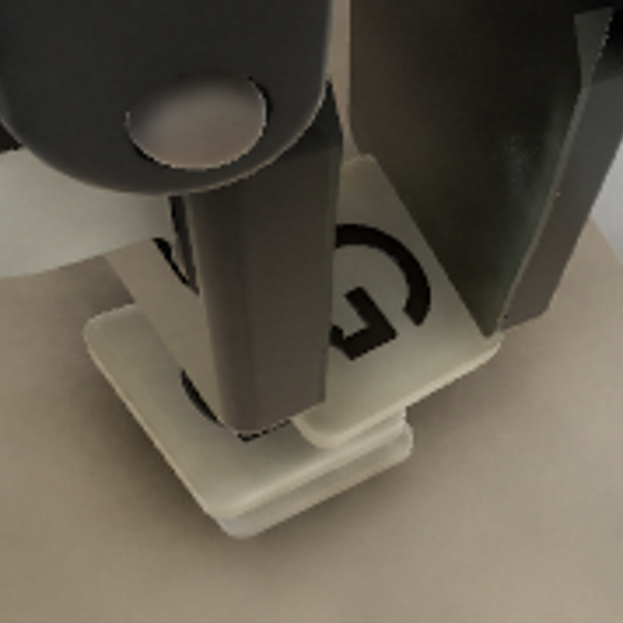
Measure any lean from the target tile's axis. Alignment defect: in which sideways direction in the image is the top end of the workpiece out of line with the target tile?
Right
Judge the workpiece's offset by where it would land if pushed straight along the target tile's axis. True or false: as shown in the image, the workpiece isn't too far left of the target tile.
True
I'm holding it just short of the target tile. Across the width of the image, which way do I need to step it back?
To the left.
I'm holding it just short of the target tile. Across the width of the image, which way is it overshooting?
To the right.
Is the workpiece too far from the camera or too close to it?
Too far from the camera, by 3.7 mm.
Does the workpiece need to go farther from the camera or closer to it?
Closer to the camera, by 3.7 mm.
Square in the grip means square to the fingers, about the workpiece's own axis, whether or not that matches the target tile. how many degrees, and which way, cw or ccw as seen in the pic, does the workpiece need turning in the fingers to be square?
5° cw
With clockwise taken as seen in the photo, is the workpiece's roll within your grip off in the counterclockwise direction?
Yes
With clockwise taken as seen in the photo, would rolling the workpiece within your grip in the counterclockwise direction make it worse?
Yes
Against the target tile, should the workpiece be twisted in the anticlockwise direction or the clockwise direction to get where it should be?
clockwise
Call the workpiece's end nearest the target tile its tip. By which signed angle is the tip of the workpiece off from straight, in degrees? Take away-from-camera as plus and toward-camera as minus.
+6°
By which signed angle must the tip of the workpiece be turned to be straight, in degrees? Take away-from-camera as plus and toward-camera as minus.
-6°
